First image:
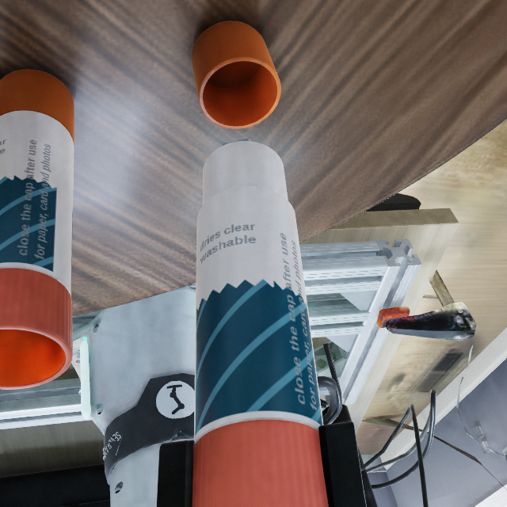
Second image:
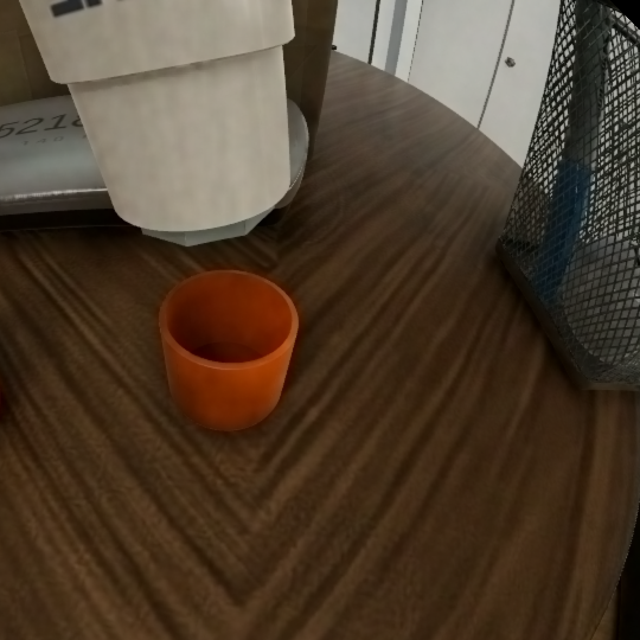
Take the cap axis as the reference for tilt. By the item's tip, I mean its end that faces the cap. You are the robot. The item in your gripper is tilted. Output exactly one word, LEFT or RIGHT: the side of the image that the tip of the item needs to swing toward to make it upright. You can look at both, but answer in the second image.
LEFT
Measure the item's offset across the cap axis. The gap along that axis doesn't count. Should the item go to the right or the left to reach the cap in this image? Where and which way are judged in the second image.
The right
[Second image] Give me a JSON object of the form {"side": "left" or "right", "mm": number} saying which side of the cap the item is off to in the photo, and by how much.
{"side": "left", "mm": 4.0}
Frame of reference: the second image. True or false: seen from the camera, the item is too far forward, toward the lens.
True
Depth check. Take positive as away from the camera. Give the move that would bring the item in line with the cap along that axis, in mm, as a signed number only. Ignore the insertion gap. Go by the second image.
+4.9
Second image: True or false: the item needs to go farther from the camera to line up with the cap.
True
